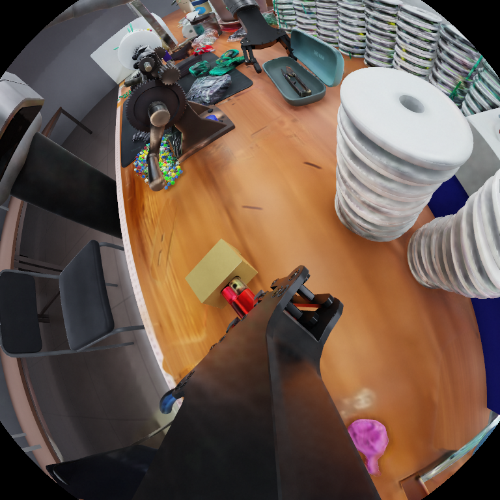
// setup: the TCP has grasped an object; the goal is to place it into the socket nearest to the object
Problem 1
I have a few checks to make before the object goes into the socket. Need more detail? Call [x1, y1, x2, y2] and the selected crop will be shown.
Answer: [180, 260, 280, 360]
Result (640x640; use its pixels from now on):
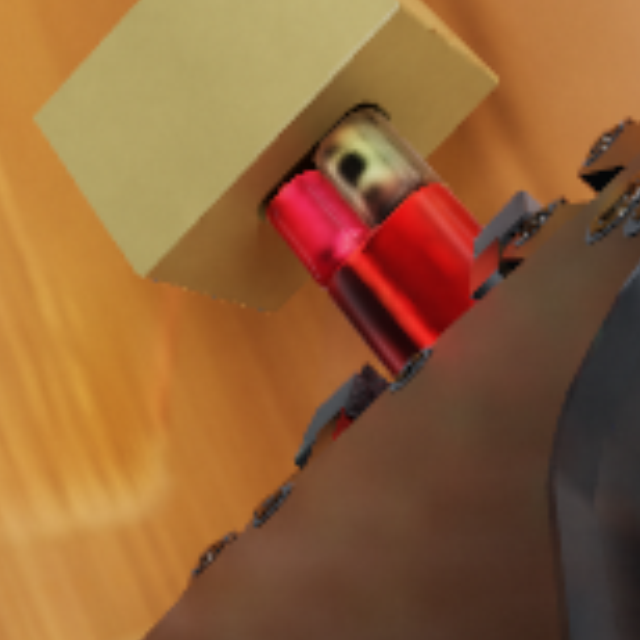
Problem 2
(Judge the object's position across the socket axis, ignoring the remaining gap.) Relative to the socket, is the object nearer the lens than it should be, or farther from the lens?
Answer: Nearer
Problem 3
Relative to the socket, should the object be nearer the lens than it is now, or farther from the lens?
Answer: Farther
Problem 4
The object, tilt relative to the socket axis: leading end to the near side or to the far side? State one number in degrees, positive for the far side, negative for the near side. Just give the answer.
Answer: 7.3
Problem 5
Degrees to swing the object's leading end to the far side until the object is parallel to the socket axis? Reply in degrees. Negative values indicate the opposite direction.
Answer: -7.3
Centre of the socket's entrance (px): (324, 166)
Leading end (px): (323, 164)
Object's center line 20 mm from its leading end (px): (403, 261)
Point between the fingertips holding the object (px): (470, 340)
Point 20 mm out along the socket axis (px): (411, 267)
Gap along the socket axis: 0.8 mm
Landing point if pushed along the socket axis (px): (320, 160)
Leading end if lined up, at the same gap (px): (328, 170)
